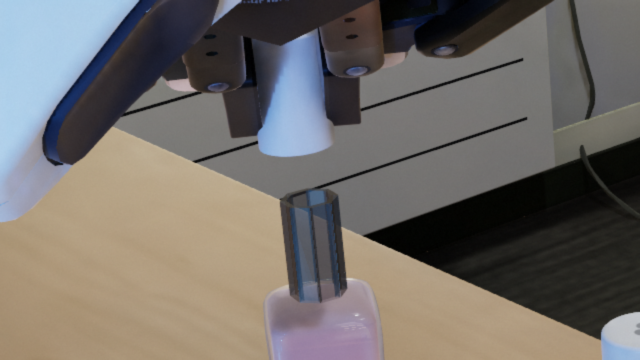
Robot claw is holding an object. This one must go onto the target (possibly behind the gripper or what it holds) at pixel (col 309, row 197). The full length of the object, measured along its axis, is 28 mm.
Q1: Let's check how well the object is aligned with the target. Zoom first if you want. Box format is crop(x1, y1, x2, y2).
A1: crop(190, 20, 430, 260)
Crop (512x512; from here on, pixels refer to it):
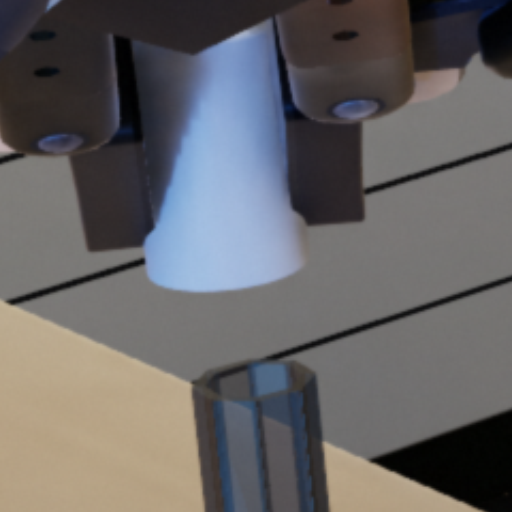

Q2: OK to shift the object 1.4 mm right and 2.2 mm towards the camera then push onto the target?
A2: Yes. It's already straight, so go ahead.

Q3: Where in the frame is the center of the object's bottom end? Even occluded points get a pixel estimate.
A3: (228, 265)

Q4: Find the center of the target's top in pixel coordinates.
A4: (253, 379)

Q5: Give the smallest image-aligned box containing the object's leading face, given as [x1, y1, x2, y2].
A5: [147, 239, 310, 292]

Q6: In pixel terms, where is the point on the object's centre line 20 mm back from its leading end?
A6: (208, 87)

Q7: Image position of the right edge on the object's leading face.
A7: (310, 256)

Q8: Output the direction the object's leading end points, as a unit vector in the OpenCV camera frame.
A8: [0.11, 0.94, 0.32]

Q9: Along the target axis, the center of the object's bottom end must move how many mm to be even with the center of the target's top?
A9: 12.6 mm

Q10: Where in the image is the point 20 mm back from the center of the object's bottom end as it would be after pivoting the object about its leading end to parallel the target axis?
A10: (209, 88)

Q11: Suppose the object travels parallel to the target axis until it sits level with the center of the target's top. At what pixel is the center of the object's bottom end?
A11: (240, 374)
